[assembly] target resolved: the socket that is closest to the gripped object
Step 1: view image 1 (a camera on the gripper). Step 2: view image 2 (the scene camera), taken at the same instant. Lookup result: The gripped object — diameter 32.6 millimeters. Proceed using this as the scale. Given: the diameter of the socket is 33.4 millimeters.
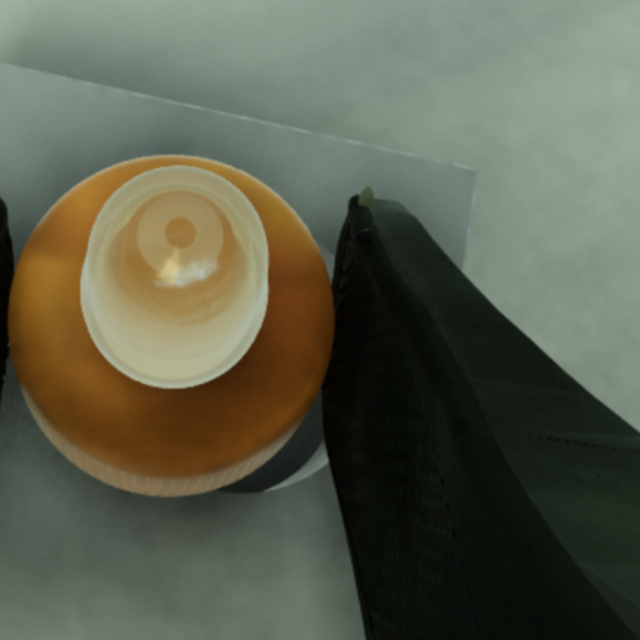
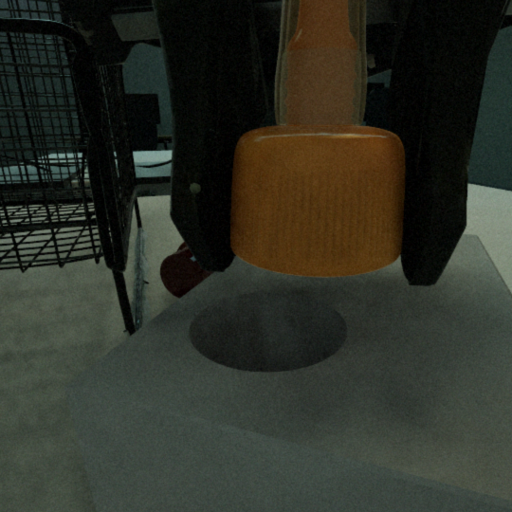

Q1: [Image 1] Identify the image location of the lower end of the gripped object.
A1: (168, 335)
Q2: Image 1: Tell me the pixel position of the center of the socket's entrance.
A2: (240, 348)
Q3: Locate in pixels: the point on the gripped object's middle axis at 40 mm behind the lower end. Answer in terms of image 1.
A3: (173, 239)
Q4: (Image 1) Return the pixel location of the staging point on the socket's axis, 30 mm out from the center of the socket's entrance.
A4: (265, 304)
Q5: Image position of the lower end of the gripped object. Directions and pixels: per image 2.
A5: (313, 244)
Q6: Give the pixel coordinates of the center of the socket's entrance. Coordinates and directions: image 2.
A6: (268, 324)
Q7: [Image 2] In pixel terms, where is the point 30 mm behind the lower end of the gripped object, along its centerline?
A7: (322, 73)
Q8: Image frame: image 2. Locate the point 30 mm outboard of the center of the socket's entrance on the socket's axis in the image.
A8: (266, 181)
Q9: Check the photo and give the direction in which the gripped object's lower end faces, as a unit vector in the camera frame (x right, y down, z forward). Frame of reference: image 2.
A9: [0.00, 0.92, 0.39]
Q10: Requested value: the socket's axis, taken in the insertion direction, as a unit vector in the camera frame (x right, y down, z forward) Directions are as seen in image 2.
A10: [0.01, 0.93, 0.37]
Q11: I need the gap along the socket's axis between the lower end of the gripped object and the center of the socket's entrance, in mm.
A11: 18 mm
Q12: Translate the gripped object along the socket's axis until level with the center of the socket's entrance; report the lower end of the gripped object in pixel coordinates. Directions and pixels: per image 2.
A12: (310, 323)
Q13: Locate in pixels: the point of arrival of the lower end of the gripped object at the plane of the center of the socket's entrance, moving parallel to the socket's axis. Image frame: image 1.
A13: (165, 358)
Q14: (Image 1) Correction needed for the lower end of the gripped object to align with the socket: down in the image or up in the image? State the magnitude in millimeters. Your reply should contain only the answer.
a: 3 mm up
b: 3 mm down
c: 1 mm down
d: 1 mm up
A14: d
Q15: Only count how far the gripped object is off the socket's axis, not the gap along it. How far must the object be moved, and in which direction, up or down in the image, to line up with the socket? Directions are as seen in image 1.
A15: 1 mm up
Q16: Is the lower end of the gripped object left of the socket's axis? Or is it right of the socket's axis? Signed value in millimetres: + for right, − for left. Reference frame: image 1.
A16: -9
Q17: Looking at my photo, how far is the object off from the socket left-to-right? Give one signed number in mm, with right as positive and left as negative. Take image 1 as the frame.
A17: -9 mm
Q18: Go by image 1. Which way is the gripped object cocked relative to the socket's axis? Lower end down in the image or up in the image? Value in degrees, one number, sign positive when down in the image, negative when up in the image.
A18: 1.3
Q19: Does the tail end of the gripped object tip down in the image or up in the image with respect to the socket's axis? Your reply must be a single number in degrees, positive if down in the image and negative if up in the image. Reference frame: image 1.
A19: -1.3
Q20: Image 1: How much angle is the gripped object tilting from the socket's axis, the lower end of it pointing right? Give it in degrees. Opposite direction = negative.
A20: 0.7
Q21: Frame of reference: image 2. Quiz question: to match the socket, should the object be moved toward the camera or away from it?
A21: Toward it
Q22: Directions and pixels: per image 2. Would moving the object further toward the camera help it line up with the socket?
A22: Yes
